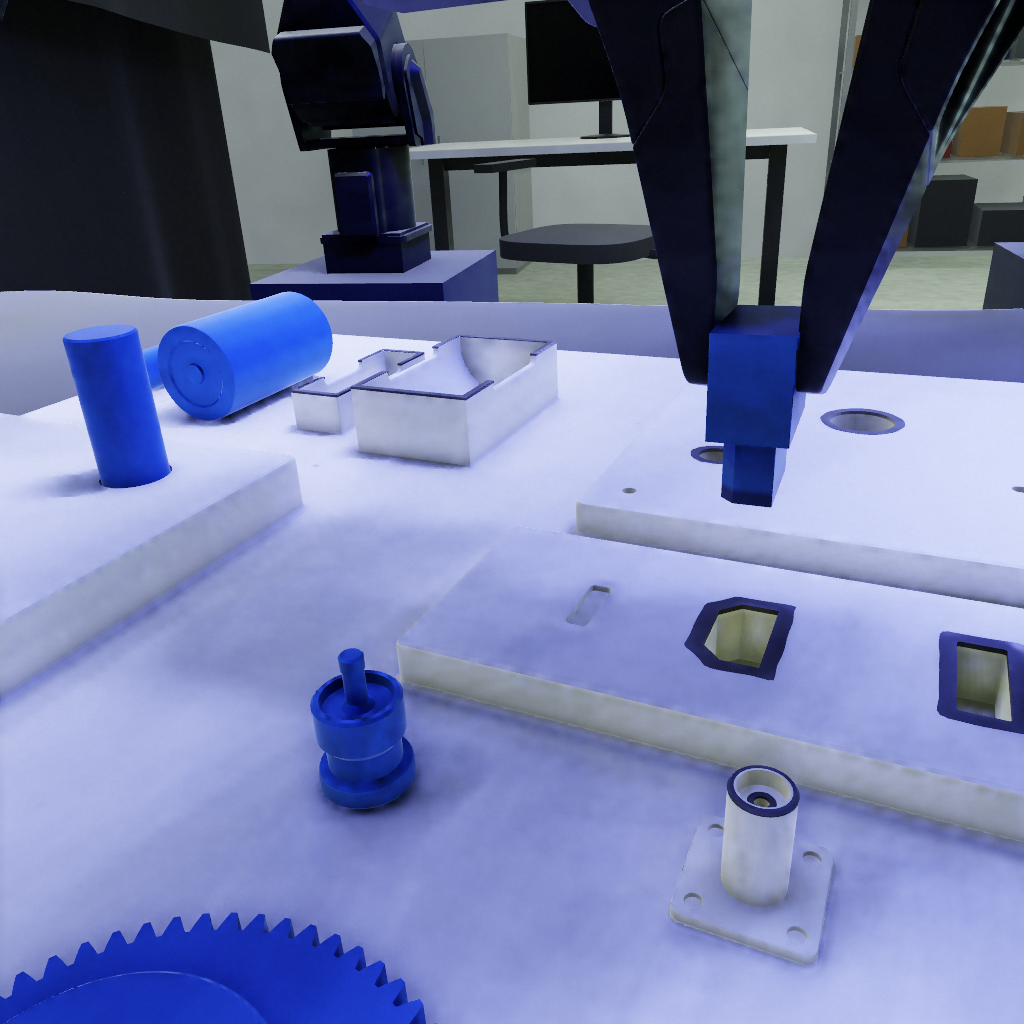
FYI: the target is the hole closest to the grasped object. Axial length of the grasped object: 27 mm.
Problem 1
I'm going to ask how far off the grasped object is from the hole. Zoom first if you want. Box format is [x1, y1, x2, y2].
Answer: [394, 230, 1024, 860]
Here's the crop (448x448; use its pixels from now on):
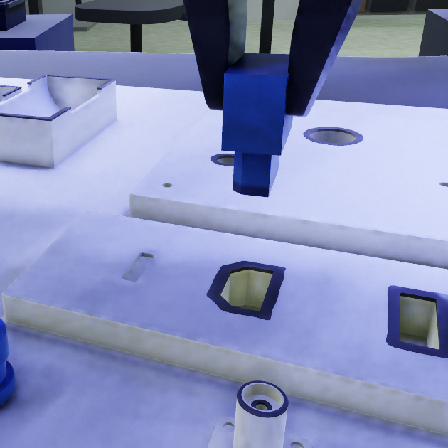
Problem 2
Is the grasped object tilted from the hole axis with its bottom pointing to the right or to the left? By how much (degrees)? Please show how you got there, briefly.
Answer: Bottom at (255, 181)
20 mm back along its center line: (261, 94)
If it were straight, that would be at (262, 94)
The difference has a component of 1.0 px to the left
At about 4.88 px/mm, that's 1.0 / 4.88 = 0.2 mm
Its back end leans asin(0.2 / 20) = 1° that way, so its bottom points to the right
So: right, 1°
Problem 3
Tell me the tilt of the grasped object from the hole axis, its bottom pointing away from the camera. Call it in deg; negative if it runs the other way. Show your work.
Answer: If it were straight, the grasped object would be seen about 67° from end-on
It's seen about 68° from end-on
Its back end leans 68 - 67 = 1° further from the camera, so its bottom points nearer to the camera
So: -1
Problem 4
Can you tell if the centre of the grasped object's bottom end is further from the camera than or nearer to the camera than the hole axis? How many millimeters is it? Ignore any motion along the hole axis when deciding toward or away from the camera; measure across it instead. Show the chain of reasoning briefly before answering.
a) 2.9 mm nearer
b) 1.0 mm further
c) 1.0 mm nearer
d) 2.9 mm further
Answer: Bottom at (255, 181), hole at (245, 286)
Gap along the axis ≈ 26.3 mm
Pushed straight in, it lands at (247, 279)
Its miss has a component of 6.4 px further from the camera
Scale that way ≈ 2.22 px/mm
Offset = 6.4 / 2.22 = 2.9 mm
So: d
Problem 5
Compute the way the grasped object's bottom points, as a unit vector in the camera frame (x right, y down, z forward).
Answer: [0.05, 0.91, 0.41]
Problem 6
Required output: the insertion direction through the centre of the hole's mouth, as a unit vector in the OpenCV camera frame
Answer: [0.05, 0.90, 0.42]
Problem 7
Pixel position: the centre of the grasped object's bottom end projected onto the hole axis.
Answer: (253, 186)
